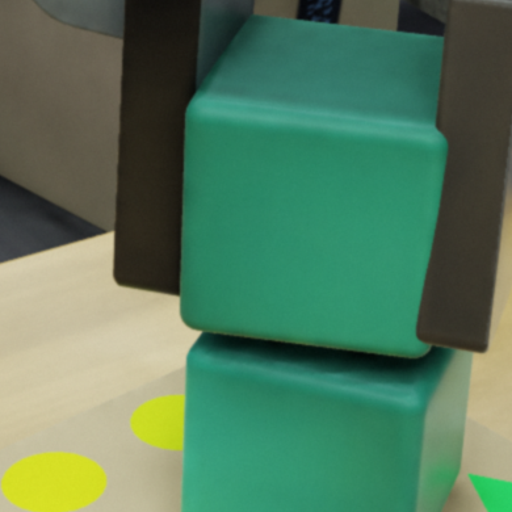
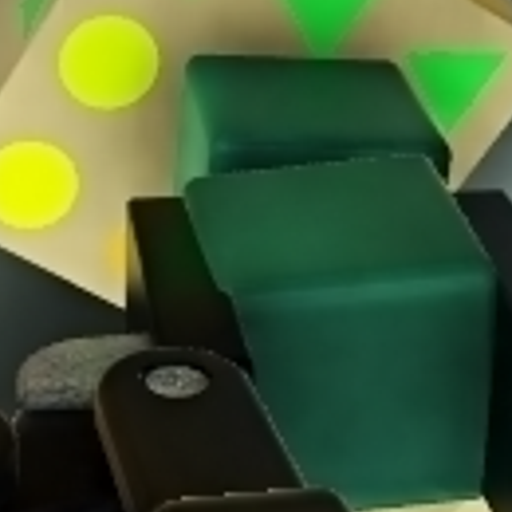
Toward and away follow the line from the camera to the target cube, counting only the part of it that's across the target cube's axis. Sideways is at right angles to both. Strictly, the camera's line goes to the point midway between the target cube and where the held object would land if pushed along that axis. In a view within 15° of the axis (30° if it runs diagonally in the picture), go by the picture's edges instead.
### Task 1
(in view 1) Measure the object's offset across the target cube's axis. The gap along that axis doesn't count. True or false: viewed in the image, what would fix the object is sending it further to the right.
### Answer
True
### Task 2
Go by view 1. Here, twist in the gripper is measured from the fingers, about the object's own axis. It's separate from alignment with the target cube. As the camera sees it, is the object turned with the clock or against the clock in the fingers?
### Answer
against
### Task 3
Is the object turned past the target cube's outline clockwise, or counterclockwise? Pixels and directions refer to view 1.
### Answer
counterclockwise
